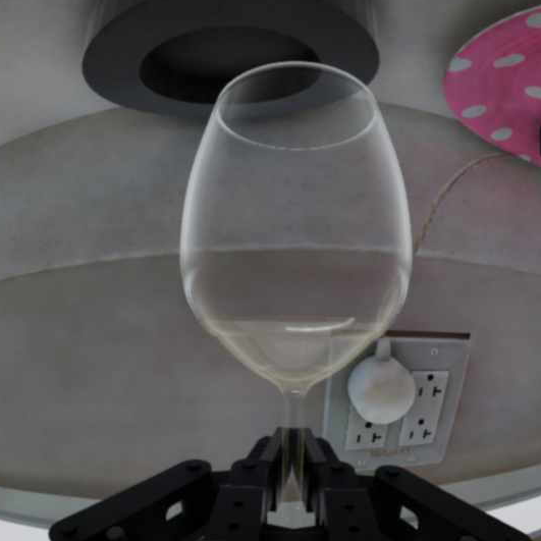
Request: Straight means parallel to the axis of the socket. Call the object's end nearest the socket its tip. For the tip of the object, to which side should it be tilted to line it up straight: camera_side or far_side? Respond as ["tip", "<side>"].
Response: ["tip", "camera_side"]
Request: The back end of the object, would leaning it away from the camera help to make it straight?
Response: Yes
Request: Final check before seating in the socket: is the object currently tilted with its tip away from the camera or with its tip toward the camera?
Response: It is tilted with its tip 15° away from the camera.
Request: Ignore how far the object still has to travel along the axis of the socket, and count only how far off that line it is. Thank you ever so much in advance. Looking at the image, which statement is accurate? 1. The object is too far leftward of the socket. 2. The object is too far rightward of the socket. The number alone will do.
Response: 2
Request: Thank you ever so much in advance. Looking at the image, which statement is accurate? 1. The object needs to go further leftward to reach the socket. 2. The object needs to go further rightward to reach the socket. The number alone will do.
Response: 1
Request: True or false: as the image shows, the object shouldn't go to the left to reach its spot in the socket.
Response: False
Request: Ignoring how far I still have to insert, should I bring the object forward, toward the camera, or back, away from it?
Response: I should bring it forward.
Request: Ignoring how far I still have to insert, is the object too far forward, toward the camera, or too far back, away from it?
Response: It's too far back.
